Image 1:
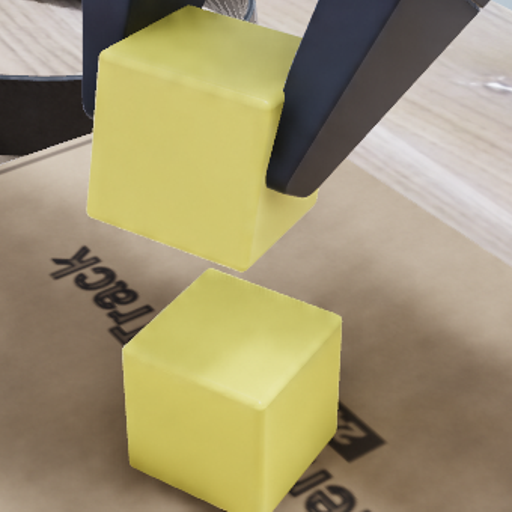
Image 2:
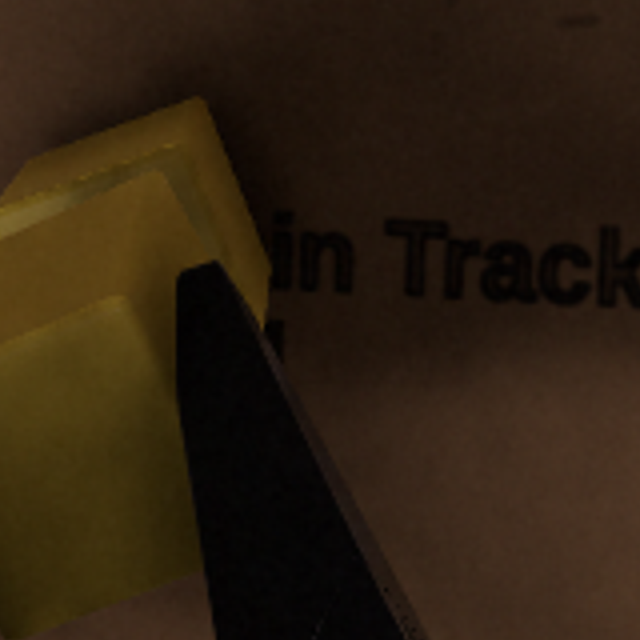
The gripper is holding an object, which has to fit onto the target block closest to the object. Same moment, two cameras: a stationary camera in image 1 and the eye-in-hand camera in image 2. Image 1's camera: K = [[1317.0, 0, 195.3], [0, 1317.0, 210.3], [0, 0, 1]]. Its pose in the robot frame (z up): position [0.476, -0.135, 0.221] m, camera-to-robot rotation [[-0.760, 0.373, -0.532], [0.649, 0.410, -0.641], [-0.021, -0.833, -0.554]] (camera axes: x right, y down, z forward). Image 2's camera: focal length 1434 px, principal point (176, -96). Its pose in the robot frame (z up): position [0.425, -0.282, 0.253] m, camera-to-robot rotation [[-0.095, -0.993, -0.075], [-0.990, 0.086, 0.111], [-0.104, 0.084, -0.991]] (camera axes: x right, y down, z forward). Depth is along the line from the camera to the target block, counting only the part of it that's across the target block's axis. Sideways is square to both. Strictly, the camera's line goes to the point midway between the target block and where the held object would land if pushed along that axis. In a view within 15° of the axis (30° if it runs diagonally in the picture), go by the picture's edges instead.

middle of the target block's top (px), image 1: (233, 330)
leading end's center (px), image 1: (203, 211)
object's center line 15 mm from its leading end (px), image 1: (216, 117)
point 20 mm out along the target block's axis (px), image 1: (232, 223)
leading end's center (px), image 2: (108, 320)
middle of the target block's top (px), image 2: (122, 279)
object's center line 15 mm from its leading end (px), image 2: (83, 408)
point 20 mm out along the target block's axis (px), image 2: (95, 346)
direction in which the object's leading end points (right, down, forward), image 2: [0.11, -0.24, 0.96]
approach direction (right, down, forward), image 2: [0.10, -0.08, 0.99]
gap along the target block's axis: 22.7 mm
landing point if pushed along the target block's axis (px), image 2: (138, 247)
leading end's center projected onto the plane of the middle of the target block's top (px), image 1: (206, 333)
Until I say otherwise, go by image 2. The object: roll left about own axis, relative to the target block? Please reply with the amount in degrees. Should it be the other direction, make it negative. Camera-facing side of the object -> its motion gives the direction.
+5
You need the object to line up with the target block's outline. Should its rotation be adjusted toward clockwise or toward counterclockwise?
It should be adjusted toward clockwise.
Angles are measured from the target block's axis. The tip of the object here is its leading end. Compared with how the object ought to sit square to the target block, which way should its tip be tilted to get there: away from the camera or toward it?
Away from the camera
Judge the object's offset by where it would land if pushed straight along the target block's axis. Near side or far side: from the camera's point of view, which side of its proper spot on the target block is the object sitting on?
Near side
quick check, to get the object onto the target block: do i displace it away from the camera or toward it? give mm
away from the camera, 4.2 mm
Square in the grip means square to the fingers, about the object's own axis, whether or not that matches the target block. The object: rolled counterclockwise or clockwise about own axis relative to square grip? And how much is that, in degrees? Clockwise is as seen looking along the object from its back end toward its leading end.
6° counterclockwise
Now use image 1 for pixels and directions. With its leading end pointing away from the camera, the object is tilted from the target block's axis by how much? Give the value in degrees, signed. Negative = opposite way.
-5
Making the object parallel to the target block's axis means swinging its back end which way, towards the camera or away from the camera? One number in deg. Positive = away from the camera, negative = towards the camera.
-5
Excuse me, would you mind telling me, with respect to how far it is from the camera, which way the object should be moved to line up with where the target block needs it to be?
Farther from the camera
